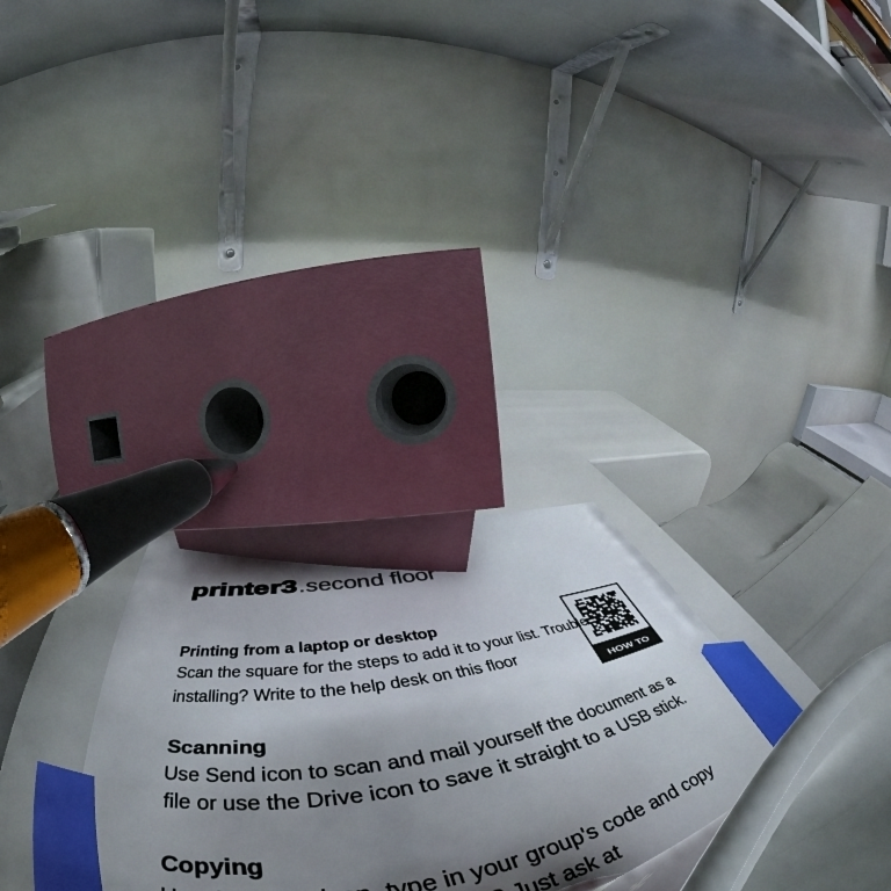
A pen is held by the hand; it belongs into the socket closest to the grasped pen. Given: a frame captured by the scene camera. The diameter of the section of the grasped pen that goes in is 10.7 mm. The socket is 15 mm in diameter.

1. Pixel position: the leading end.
(231, 467)
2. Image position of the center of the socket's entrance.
(233, 420)
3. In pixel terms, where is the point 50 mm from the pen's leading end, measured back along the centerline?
(78, 537)
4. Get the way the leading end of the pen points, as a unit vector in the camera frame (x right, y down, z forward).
[-0.02, -0.14, 0.99]
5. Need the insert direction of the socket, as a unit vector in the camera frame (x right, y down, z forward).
[-0.01, -0.12, 0.99]
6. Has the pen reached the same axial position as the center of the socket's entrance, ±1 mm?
yes
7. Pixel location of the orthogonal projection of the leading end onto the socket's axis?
(232, 420)
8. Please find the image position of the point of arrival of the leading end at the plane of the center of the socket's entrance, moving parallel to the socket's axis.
(232, 466)
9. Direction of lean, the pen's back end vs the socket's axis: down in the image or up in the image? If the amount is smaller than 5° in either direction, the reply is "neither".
neither
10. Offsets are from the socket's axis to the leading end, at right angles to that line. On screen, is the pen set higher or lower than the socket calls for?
lower
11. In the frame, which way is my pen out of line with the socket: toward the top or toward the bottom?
bottom
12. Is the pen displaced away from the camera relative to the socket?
Yes
